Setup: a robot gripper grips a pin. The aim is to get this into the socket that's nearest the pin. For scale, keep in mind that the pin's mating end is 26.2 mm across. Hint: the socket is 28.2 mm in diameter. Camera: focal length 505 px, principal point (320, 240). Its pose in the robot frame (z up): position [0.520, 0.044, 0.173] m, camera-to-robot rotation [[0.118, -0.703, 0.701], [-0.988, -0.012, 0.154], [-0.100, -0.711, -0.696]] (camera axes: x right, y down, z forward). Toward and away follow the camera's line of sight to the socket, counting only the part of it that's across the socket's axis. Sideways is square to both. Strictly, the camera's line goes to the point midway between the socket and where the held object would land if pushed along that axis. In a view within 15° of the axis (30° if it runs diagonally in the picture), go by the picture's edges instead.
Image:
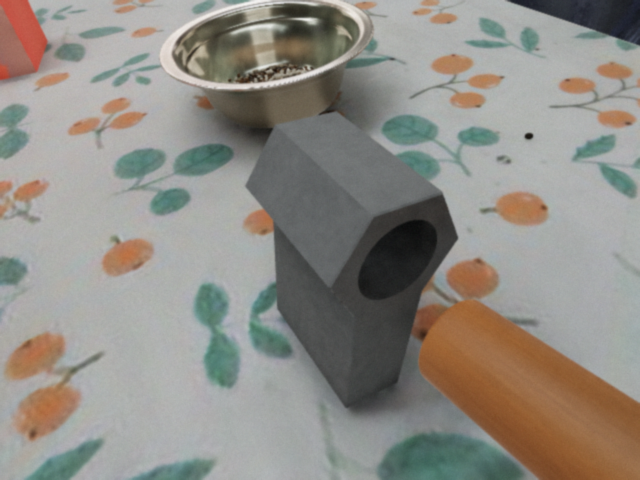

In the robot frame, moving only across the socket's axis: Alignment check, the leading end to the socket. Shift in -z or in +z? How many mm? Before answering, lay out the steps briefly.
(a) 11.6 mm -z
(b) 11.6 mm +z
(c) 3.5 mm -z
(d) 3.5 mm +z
Move right ≈ 4.8 mm, along [0.53, -0.70, 0.47]
Move away from the camera ≈ -10.6 mm, along [0.29, -0.38, -0.88]
z: 4.8 × 0.47 + -10.6 × -0.88 = 11.6 mm
Answer: b
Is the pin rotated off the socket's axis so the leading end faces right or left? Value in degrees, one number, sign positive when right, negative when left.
-8
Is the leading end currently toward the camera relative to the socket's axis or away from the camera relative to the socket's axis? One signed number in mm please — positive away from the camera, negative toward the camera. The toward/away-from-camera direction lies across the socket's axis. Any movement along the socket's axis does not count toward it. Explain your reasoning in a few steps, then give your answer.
Leading end at (450, 338), socket at (398, 261)
Gap along the axis ≈ 22.3 mm
Pushed straight in, it lands at (400, 287)
Its miss has a component of 19.5 px away from the camera
Scale that way ≈ 1.83 px/mm
Offset = 19.5 / 1.83 = 10.7 mm
Answer: 10.7
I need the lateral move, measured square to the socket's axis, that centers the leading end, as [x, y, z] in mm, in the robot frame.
[-0.5, 0.6, 11.7]
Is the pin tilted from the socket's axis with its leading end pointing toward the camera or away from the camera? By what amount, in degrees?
5 degrees away
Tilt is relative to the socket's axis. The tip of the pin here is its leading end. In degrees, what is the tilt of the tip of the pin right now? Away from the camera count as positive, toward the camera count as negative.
+5°
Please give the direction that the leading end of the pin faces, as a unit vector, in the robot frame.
[0.73, 0.66, -0.14]
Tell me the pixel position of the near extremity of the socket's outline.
(378, 240)
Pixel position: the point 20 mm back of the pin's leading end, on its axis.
(511, 385)
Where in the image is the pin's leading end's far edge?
(467, 353)
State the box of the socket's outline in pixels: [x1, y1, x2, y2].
[358, 219, 437, 300]
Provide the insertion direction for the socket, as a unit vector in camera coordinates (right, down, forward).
[-0.51, -0.57, 0.65]
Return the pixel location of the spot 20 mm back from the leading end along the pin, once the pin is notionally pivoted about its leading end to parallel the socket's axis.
(505, 395)
